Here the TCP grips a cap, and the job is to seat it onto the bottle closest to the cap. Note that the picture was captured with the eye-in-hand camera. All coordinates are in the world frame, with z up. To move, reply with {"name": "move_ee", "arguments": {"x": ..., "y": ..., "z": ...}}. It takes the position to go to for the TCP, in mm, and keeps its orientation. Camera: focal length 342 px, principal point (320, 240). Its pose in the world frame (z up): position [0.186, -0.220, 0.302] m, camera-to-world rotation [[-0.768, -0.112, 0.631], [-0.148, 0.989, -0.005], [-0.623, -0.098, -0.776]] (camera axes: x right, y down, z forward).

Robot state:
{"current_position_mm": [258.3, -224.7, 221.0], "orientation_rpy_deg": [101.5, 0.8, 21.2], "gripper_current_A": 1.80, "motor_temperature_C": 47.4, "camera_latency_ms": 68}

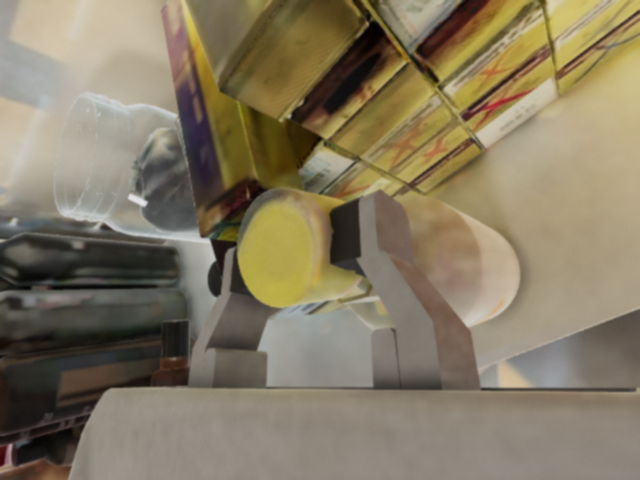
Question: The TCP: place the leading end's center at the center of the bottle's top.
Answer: {"name": "move_ee", "arguments": {"x": 254.9, "y": -220.8, "z": 213.8}}
